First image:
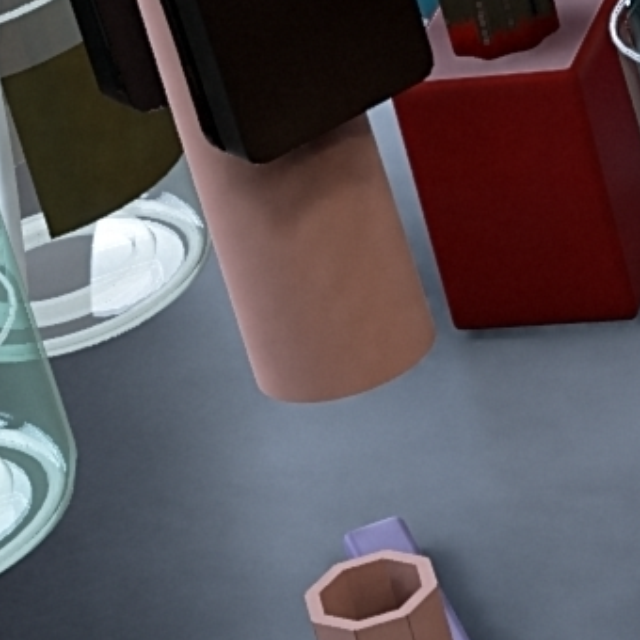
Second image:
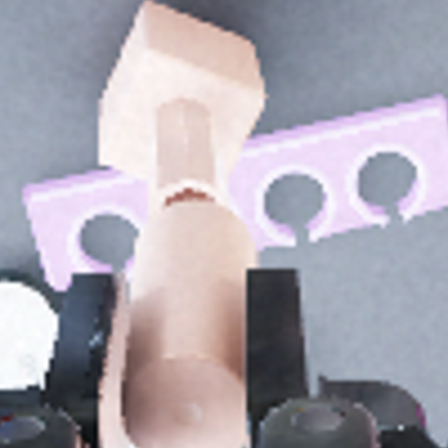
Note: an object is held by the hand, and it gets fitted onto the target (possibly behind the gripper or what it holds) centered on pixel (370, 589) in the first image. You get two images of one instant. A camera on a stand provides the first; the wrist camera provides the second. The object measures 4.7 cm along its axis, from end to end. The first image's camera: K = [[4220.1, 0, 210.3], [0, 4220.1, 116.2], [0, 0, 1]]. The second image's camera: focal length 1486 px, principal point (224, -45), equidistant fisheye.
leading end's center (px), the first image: (346, 355)
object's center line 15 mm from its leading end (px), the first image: (303, 218)
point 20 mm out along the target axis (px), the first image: (320, 418)
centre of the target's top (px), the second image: (189, 216)
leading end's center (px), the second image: (195, 255)
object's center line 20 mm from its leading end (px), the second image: (192, 315)
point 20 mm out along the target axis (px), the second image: (194, 267)
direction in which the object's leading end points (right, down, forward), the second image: [0.01, -0.22, 0.97]
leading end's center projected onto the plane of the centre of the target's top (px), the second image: (190, 192)
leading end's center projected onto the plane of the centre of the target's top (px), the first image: (407, 570)
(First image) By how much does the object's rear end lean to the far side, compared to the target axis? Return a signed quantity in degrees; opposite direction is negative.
+3.3
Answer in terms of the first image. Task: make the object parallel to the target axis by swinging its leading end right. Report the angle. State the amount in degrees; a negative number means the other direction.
-1.3
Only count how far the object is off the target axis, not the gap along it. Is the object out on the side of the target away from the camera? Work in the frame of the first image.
Yes
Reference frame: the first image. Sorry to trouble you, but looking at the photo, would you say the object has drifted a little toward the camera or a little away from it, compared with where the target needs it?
away
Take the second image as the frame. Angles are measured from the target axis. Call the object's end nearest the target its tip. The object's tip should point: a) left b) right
a
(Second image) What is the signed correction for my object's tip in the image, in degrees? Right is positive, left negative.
-3.6°
